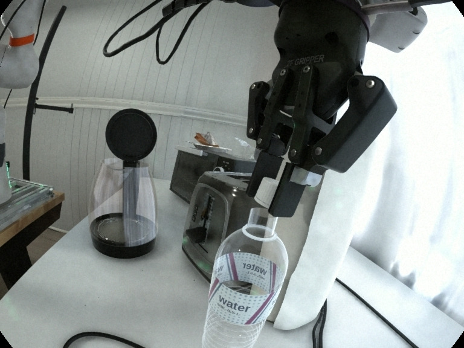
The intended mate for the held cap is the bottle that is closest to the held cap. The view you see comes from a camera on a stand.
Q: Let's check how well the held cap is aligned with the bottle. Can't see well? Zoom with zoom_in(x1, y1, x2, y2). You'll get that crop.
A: zoom_in(210, 170, 310, 270)
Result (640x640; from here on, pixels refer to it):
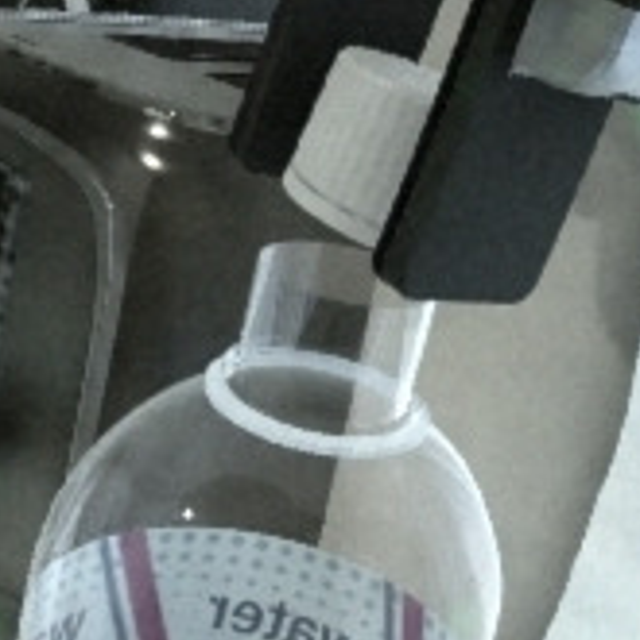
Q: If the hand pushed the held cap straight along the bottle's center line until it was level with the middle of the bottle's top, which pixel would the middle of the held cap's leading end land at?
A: [375, 266]
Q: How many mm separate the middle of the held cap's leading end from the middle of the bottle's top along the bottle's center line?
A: 6 mm
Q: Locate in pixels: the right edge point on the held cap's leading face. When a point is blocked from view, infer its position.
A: [486, 264]
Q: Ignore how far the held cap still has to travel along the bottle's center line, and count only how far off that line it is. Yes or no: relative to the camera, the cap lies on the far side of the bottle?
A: Yes
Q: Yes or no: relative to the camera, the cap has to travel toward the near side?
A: Yes
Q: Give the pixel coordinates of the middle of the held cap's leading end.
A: [385, 221]
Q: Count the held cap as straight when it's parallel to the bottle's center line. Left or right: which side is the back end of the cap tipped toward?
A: Right
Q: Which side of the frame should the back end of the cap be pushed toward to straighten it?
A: Left
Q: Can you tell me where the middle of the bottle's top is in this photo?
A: [349, 272]
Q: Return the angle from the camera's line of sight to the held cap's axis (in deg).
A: 76.0
